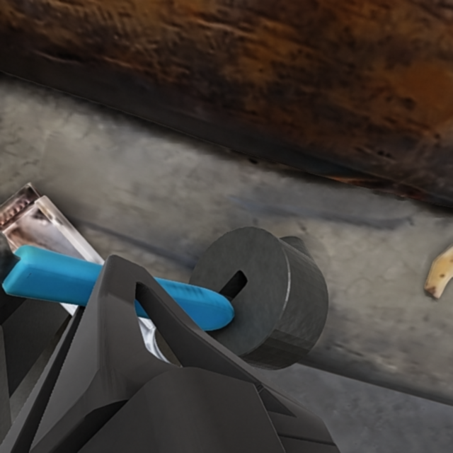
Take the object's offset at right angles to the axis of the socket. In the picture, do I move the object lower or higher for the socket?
Move it higher in the picture.

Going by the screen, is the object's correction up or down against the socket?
The correction is up on the screen.

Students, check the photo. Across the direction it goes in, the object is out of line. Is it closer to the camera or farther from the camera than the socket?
Closer

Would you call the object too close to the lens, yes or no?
Yes

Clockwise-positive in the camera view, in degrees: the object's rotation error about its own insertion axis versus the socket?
4°

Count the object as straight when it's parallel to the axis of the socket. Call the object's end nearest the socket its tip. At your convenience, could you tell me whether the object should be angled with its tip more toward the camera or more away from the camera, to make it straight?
Toward

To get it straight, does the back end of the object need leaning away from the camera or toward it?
Away from the camera

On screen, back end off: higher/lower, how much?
Lower, 4°

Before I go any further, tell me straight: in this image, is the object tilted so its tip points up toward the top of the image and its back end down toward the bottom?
Yes

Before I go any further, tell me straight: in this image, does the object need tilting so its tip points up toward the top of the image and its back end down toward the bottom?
No
